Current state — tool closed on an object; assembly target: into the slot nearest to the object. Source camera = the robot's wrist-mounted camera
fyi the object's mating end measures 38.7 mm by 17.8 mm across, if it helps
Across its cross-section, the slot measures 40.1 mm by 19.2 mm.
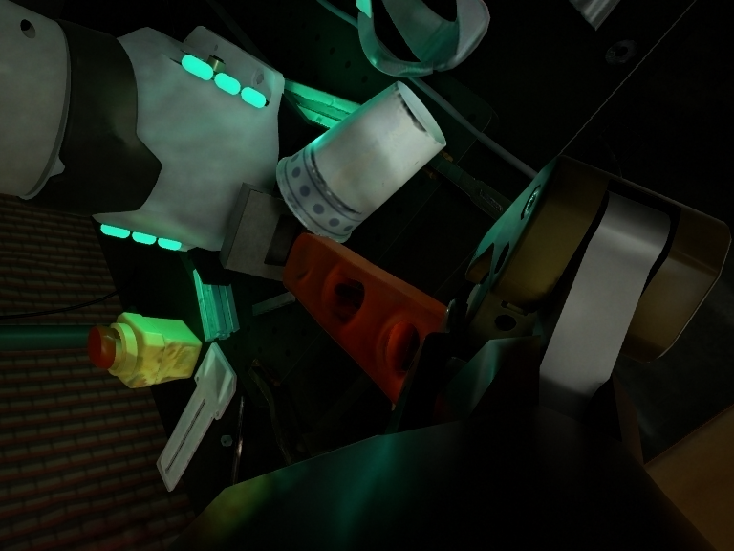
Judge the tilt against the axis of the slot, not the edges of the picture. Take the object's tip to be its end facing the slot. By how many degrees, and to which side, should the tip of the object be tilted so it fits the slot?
4° to the right

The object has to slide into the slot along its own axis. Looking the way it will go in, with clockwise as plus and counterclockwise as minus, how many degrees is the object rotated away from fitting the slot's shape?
+2°
